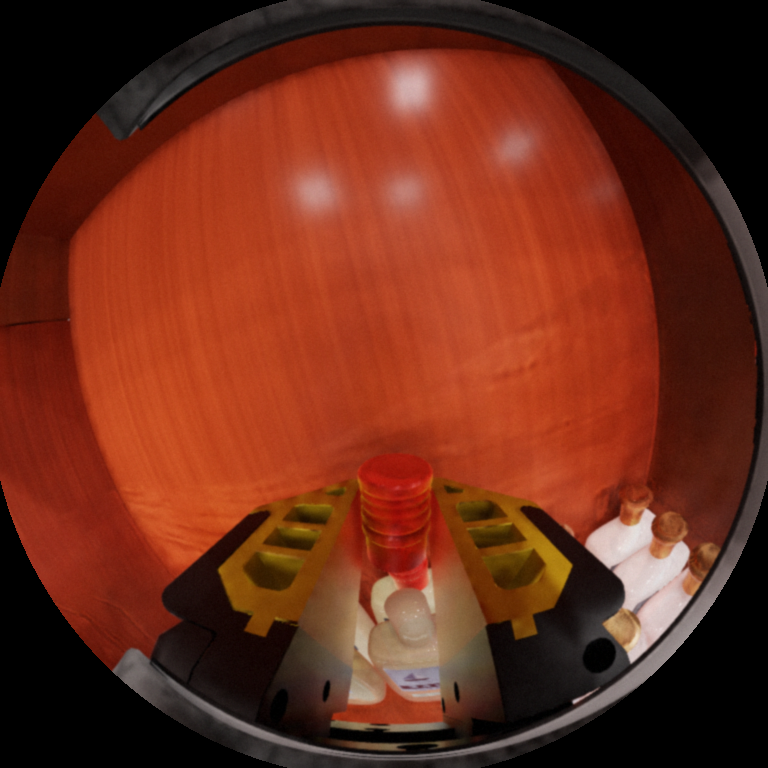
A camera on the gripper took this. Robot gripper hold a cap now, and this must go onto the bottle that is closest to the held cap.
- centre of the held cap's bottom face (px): (396, 553)
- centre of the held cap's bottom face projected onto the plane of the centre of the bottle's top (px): (412, 598)

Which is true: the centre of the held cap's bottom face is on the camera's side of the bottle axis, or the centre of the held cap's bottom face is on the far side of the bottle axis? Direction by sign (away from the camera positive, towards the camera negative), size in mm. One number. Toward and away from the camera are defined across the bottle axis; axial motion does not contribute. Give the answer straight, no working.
1.7
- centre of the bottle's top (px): (405, 603)

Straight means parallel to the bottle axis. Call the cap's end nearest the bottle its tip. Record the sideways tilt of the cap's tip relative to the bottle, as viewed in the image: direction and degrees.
Left, 11.6°

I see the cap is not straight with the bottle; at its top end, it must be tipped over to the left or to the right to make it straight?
It must be tipped to the left.
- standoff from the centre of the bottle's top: 31.9 mm

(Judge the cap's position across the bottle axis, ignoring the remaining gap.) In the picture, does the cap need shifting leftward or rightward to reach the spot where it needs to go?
It needs shifting leftward.
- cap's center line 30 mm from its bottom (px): (395, 486)
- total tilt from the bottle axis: 11.8°
